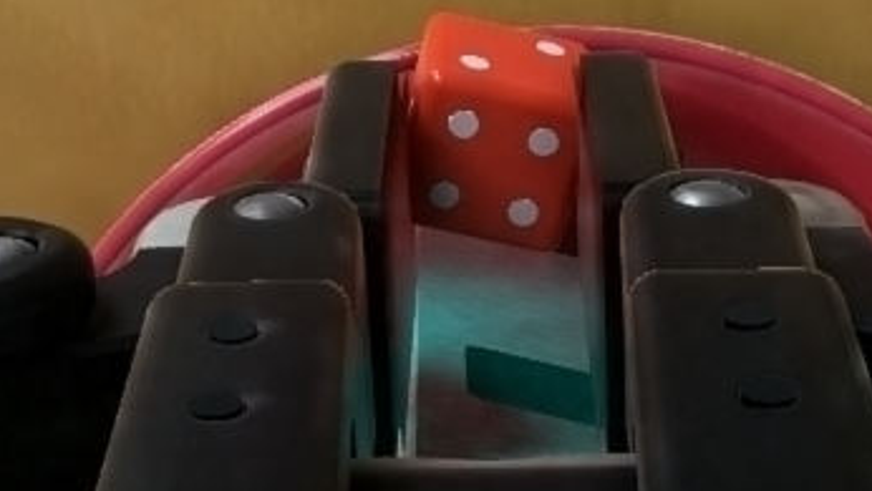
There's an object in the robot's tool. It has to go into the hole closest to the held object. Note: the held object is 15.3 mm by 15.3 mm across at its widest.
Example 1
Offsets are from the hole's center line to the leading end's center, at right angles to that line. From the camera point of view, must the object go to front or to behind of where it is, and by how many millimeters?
To behind, 3 mm
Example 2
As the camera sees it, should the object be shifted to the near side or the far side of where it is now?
the far side
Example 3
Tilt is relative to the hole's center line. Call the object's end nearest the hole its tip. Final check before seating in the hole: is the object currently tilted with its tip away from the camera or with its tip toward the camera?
It is tilted with its tip 15° away from the camera.
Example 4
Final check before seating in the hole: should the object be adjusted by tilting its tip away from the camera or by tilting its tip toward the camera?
It should be adjusted by tilting its tip 15° toward the camera.
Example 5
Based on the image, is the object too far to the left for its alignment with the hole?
Yes
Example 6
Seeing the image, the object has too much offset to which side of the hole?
The left
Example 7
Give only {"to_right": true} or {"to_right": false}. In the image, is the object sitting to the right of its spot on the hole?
{"to_right": false}
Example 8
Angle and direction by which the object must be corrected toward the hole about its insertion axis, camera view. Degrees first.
3° clockwise
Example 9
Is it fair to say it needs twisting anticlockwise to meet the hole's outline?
No
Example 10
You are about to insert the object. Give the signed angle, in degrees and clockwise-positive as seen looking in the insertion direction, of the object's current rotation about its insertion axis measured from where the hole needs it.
-3°
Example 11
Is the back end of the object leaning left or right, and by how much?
Right, 2°
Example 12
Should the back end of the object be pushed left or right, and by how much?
Left, 2°
